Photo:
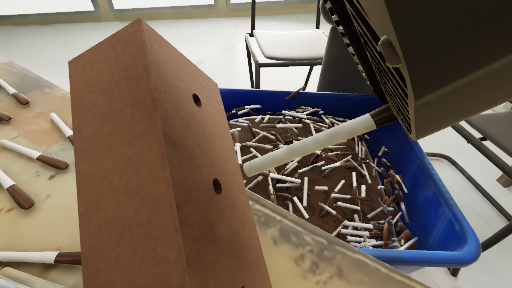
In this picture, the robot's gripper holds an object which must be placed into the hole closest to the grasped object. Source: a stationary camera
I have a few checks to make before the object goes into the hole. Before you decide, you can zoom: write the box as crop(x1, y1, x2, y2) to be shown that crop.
crop(200, 30, 410, 240)
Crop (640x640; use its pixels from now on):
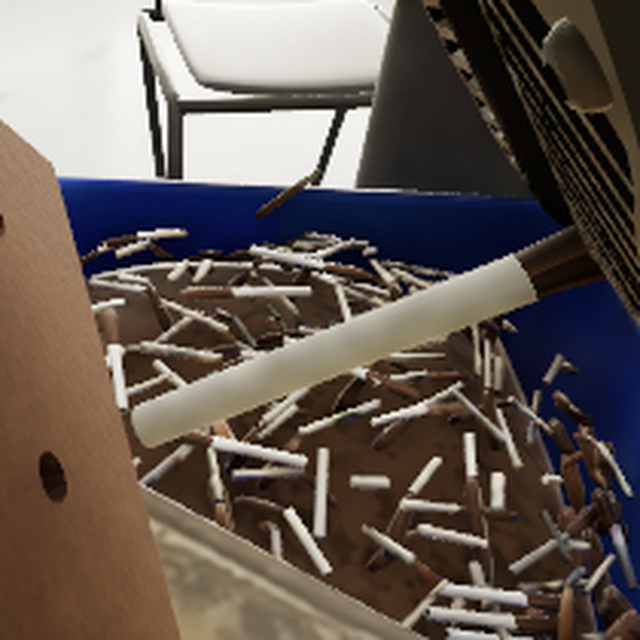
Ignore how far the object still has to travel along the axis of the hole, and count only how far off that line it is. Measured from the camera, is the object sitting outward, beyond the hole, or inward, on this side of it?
Inward
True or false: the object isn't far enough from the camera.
True
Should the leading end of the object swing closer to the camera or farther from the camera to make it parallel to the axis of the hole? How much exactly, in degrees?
1.7° closer
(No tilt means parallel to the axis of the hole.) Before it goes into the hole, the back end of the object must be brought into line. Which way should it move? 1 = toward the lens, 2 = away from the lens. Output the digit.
2
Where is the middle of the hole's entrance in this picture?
(53, 477)
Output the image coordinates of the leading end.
(141, 427)
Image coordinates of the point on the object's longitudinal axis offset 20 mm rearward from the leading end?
(318, 357)
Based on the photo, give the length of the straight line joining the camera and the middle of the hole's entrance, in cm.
8.8 cm
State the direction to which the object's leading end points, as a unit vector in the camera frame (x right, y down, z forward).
[-0.88, 0.37, 0.28]
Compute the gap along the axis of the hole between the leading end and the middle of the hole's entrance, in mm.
12
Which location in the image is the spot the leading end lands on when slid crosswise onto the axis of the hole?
(151, 442)
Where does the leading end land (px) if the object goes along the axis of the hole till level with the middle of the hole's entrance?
(42, 463)
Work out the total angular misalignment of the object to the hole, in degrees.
2.3
